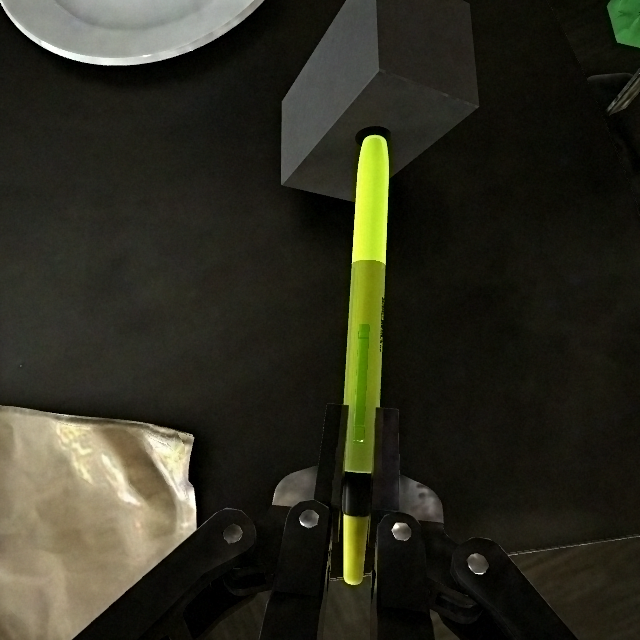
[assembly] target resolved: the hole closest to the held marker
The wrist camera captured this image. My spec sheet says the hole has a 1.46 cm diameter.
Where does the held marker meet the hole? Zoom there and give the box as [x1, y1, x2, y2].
[260, 60, 450, 250]
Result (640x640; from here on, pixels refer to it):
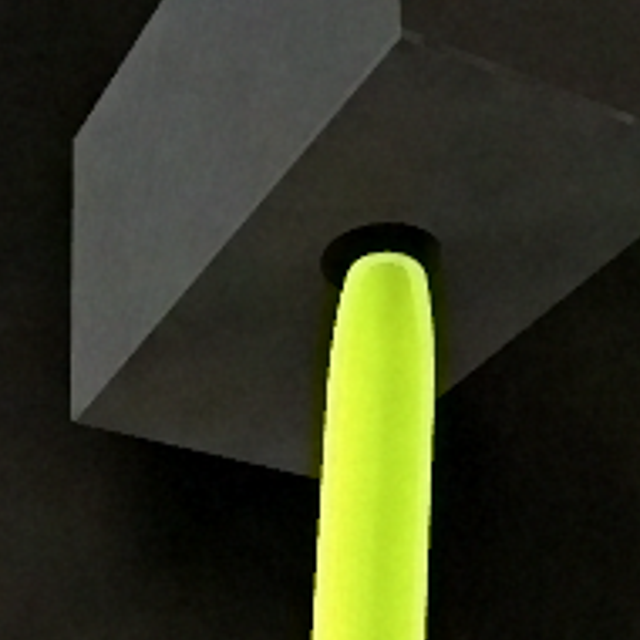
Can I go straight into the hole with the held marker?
No. Swing the held marker's tail end 4.5° to the right, pivoting on its leading end. Shift the held marker 4 mm further from the camera. Then slide it straight in.
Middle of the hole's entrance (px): (381, 260)
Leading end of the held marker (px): (386, 270)
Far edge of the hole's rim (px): (383, 295)
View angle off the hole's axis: 56.6°
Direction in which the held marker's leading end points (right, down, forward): [0.07, -0.98, 0.20]
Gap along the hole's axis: 4 mm
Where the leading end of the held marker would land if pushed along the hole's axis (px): (385, 241)
